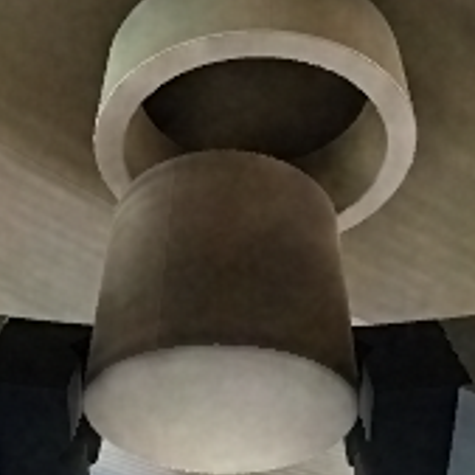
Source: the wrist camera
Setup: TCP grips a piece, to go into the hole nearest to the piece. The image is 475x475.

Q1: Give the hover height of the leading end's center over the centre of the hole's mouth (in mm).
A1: 3
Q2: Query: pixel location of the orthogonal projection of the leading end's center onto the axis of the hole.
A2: (256, 176)
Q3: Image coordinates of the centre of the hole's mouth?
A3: (256, 158)
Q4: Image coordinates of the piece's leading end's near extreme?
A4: (223, 146)
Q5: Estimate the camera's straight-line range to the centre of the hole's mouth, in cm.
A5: 9.8 cm
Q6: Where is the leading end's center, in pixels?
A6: (225, 229)
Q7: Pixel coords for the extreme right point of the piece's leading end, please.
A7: (337, 227)
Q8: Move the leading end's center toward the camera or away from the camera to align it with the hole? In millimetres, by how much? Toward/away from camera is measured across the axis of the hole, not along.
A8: 11 mm toward
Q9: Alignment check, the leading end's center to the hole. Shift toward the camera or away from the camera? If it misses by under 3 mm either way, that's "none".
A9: toward
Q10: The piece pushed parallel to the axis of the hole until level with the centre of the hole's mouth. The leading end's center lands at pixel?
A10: (225, 211)
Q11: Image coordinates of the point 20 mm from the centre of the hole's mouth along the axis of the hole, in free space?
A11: (259, 291)
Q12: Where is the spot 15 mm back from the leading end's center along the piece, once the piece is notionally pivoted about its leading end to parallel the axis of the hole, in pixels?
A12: (223, 326)
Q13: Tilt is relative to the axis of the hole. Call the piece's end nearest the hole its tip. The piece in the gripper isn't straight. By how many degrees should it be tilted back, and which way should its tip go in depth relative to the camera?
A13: 6°, tip toward the camera
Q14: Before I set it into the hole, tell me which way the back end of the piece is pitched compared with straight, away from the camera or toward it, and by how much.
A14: Toward the camera by 6°
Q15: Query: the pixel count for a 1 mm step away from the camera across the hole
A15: 5.4
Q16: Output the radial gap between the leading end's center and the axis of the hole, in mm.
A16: 11
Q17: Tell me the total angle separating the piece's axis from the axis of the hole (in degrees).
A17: 6
